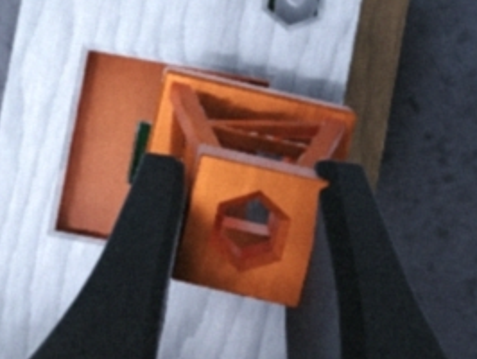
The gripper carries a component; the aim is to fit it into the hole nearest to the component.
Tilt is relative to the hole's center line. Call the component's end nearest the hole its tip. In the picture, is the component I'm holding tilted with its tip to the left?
Yes
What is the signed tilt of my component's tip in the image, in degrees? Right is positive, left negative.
-3°
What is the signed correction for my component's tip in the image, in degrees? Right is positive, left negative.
3°
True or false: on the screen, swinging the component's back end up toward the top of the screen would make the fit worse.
False
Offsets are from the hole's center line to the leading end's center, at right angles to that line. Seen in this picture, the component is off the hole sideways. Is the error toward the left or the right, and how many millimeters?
Toward the right, 12.6 mm
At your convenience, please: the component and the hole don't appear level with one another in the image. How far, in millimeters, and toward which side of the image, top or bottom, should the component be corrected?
Toward the top, 3.9 mm
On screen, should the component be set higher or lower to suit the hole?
higher
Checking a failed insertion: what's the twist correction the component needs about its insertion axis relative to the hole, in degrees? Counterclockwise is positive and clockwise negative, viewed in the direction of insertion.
3°
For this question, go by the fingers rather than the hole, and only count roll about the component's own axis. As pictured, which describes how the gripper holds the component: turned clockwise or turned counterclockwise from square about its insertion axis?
It's held turned clockwise from square.
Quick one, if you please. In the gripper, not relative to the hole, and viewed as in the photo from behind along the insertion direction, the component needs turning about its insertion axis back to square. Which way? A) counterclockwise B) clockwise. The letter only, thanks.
A
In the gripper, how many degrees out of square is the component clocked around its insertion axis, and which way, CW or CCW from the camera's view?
6° CW
